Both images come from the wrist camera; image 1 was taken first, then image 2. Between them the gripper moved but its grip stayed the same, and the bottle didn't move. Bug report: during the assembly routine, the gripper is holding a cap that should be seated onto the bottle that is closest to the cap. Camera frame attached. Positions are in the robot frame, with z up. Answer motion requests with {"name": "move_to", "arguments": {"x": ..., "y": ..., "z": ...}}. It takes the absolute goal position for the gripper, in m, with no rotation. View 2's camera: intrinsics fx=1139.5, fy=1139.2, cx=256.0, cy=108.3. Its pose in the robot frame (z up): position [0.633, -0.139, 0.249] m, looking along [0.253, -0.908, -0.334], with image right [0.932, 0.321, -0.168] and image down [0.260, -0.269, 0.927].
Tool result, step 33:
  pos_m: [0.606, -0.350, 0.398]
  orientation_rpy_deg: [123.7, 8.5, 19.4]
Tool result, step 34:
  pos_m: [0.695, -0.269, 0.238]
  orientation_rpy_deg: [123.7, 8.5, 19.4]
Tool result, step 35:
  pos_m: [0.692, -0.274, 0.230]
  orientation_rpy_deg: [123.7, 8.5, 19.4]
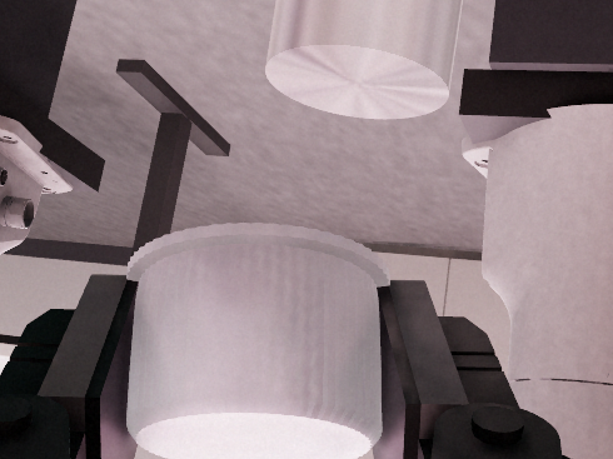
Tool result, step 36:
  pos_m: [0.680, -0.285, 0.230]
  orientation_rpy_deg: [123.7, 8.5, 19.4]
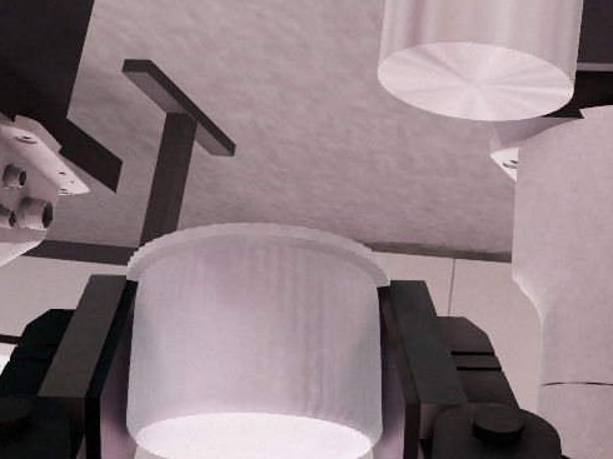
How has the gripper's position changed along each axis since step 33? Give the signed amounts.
[0.074, 0.065, -0.168]

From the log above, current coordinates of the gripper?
[0.680, -0.285, 0.230]

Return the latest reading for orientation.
[123.7, 8.5, 19.4]
